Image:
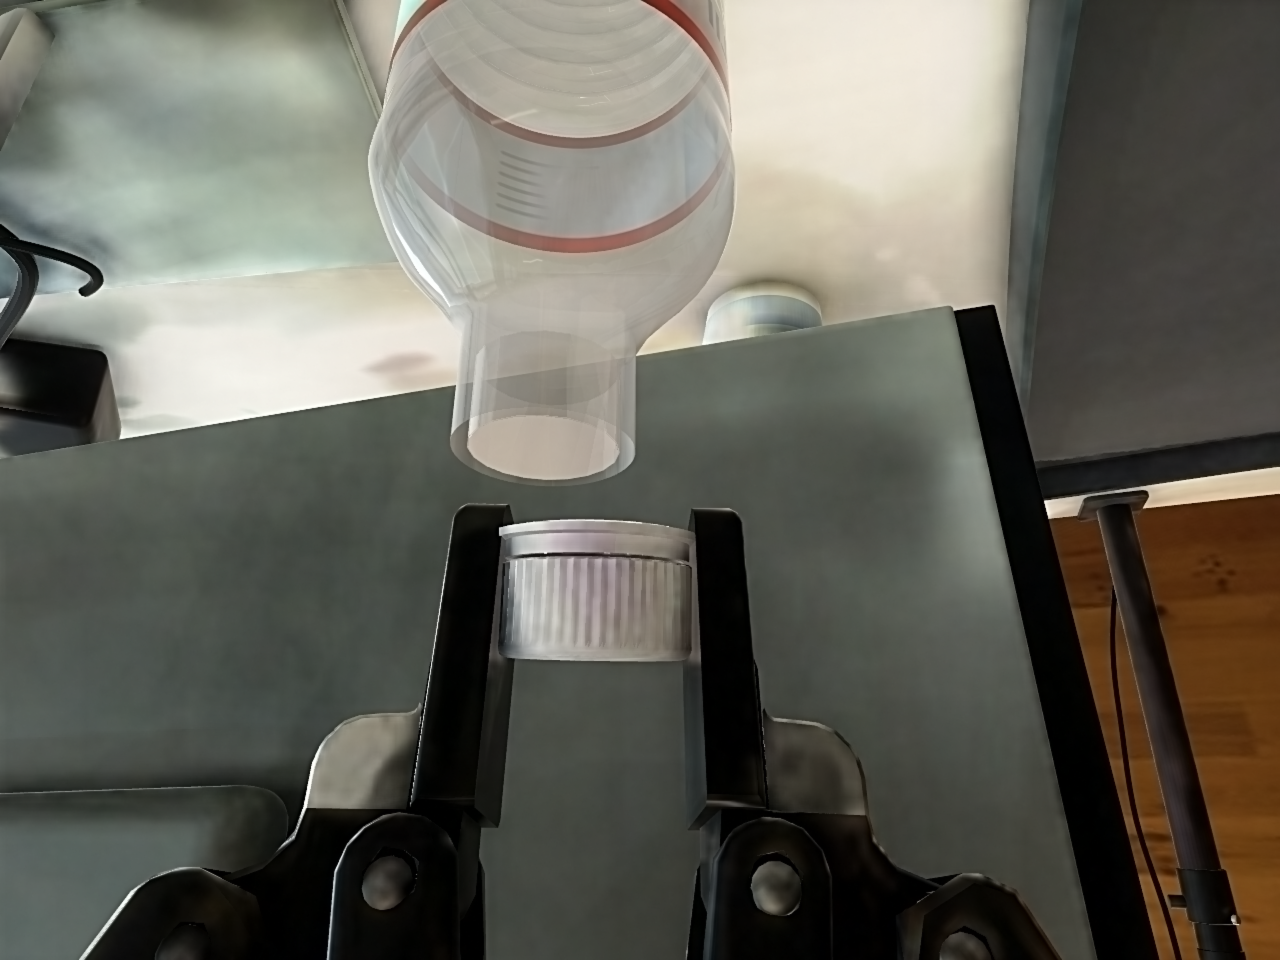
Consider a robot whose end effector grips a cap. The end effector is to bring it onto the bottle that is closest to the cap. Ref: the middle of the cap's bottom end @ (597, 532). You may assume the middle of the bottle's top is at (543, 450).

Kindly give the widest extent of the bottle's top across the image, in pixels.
152 px
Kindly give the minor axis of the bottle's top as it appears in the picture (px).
64 px
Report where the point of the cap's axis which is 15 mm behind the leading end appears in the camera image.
(594, 646)
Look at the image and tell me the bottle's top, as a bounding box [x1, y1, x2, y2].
[467, 415, 619, 480]
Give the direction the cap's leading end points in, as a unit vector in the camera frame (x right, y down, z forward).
[0.02, -0.98, 0.20]
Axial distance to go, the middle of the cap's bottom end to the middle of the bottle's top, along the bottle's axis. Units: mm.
14.3 mm
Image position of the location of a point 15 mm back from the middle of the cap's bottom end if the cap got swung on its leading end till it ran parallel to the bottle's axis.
(595, 644)
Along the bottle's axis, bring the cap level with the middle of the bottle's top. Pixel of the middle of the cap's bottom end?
(599, 436)
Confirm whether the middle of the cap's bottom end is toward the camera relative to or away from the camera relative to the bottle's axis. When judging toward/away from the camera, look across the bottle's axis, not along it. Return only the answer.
Toward
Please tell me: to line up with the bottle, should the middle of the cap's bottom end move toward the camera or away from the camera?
Away
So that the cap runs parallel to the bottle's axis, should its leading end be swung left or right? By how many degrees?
0°
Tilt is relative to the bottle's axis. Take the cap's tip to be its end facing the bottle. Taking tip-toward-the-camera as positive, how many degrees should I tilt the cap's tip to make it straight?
-12 degrees
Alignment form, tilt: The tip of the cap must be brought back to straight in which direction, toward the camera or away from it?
The tip must be brought back 12° away from the camera.
